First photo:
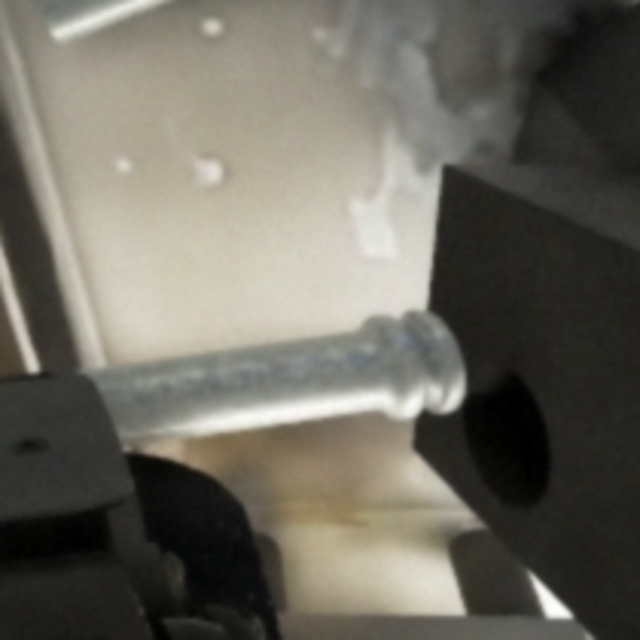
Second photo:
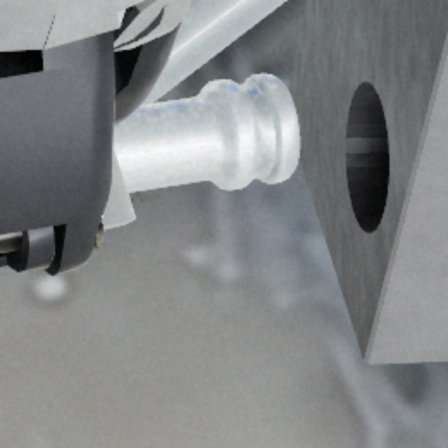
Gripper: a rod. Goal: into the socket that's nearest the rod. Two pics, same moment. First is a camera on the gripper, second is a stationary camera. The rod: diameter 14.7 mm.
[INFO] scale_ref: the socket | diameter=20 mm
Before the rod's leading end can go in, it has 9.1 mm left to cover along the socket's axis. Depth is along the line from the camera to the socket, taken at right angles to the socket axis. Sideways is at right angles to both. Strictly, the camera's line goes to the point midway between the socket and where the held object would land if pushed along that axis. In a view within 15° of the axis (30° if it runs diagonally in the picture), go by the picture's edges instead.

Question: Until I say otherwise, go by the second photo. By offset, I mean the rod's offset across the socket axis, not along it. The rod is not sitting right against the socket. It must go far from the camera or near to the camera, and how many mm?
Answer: Near to the camera, by 10 mm.

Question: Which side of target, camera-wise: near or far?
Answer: Far.

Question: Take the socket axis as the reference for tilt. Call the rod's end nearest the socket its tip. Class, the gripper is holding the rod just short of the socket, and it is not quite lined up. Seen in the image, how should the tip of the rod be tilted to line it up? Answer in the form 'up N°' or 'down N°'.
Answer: down 7°

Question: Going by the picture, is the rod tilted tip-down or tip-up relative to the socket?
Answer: tip-up

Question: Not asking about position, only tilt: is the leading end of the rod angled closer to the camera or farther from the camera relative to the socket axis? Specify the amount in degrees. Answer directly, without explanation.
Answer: farther, 6°

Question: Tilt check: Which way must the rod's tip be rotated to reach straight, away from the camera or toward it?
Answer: The tip must be rotated 6° toward the camera.
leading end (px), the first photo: (440, 358)
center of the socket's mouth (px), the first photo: (503, 434)
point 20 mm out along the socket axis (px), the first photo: (375, 434)
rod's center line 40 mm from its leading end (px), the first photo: (180, 396)
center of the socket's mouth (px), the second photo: (367, 157)
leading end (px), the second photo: (280, 126)
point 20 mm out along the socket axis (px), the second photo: (220, 161)
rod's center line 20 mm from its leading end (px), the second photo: (141, 147)
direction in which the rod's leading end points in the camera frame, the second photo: [0.92, -0.16, 0.36]
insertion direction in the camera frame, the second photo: [0.96, -0.04, 0.26]
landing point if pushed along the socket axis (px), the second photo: (345, 125)
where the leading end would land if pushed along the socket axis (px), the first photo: (497, 359)
